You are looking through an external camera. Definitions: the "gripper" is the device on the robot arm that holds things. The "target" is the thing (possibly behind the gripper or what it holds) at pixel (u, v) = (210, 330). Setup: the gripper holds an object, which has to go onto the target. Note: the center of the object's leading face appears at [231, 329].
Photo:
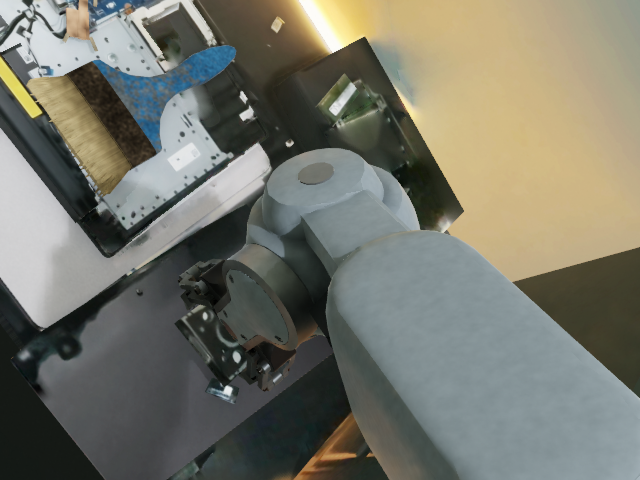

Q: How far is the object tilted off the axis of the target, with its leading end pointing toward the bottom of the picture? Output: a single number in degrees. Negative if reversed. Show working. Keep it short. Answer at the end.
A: Leading end at [231, 329]
10 mm back along its center line: [236, 325]
If it were straight, that would be at [236, 327]
The difference has a component of 2.1 px toward the top of the picture
At about 1.09 px/mm, that's 2.1 / 1.09 = 1.9 mm
Its rear end leans asin(1.9 / 10) = 11° that way, so its leading end points toward the bottom of the picture
Answer: 11
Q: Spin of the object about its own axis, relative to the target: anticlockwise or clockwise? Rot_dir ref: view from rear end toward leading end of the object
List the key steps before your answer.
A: Across its leading end, its midline runs from [207, 299] to [255, 359]
Matched to the target, that would run from [209, 298] to [253, 360]
So it's rolled about 4° anticlockwise
Answer: Anticlockwise
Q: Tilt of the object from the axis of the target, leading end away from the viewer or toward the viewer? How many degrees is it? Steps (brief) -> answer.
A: Leading end at [231, 329]
10 mm back along its center line: [236, 325]
If it were straight, that would be at [236, 327]
The difference has a component of 1.2 px away from the viewer
At about 0.95 px/mm, that's 1.2 / 0.95 = 1.3 mm
Its rear end leans asin(1.3 / 10) = 7° that way, so its leading end points toward the viewer
Answer: 7° toward
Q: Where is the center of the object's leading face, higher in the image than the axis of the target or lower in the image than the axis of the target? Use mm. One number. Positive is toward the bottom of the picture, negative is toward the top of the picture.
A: 6.1
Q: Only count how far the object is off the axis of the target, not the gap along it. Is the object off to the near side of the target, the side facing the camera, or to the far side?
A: far
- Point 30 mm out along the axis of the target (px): [224, 324]
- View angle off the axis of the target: 28°
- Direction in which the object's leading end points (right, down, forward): [-0.57, 0.46, 0.68]
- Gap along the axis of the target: 16.7 mm
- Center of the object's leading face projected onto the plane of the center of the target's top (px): [223, 332]
